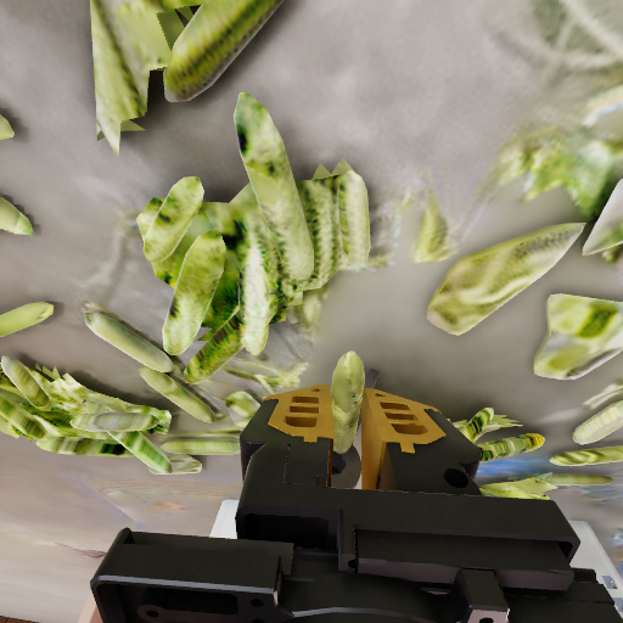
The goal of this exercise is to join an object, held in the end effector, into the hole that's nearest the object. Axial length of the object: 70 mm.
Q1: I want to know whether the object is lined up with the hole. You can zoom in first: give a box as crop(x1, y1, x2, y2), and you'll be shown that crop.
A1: crop(260, 370, 390, 500)
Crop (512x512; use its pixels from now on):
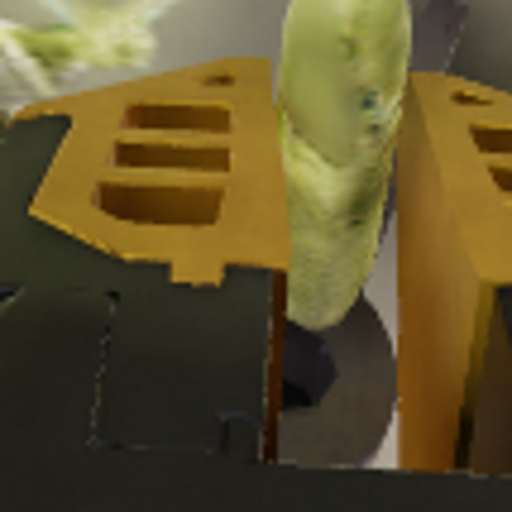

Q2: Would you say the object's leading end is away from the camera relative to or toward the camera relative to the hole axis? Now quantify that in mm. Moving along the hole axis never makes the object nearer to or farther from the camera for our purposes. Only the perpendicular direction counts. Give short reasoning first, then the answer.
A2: Leading end at (309, 323), hole at (280, 364)
Gap along the axis ≈ 1.3 mm
Pushed straight in, it lands at (308, 328)
Its miss has a component of 43.5 px away from the camera
Scale that way ≈ 7.4 px/mm
Offset = 43.5 / 7.4 = 5.9 mm
So: 5.9 mm away

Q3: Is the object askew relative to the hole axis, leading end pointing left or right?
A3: Right

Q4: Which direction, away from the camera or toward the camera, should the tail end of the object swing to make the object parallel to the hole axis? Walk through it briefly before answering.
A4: If it were straight, the object would be seen about 26° from end-on
It's seen about 32° from end-on
Its tail end leans 32 - 26 = 6° away from the camera, so its leading end points toward the camera
So: Toward

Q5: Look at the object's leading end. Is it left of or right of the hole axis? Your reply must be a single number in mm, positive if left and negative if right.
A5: -2.2
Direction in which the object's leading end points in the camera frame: [-0.03, 0.81, 0.59]
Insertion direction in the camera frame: [-0.08, 0.72, 0.69]
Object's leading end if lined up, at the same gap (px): (281, 359)
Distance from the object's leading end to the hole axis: 6.3 mm
